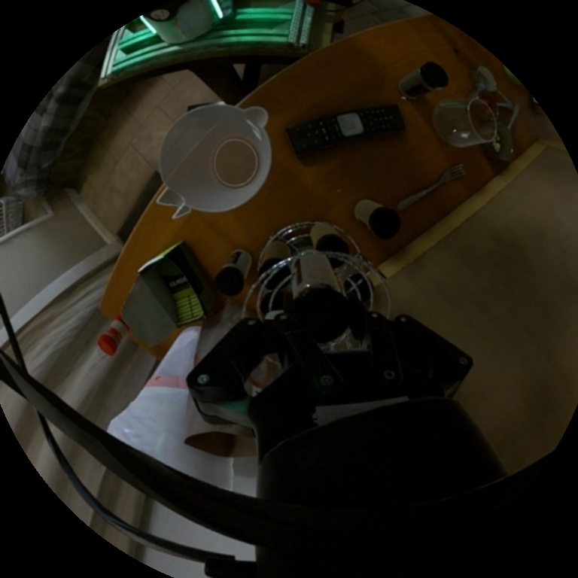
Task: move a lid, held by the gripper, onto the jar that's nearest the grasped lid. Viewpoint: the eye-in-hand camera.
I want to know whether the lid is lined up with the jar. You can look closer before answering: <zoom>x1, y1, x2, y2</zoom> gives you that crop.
<zoom>260, 260, 360, 360</zoom>
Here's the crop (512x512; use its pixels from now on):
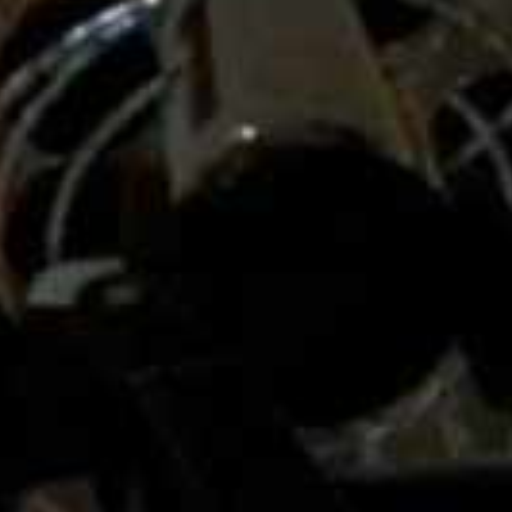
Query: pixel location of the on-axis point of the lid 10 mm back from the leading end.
[318, 290]
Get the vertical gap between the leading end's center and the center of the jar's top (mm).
7.9 mm
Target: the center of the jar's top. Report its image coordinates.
[300, 232]
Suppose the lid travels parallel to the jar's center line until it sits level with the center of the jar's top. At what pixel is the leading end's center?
[302, 234]
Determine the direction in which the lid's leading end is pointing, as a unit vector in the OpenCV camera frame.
[0.00, -0.29, 0.96]
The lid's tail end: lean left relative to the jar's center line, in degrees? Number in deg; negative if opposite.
-3
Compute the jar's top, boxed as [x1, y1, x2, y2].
[170, 118, 427, 331]
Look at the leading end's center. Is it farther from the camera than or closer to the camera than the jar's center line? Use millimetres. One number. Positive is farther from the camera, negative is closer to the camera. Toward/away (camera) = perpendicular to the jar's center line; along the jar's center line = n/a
0.5
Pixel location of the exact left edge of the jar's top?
[172, 258]
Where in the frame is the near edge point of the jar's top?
[277, 120]
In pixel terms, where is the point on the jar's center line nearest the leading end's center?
[306, 261]
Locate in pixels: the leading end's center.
[309, 263]
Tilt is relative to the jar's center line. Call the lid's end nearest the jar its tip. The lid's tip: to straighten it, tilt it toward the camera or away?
Toward, by 14°.
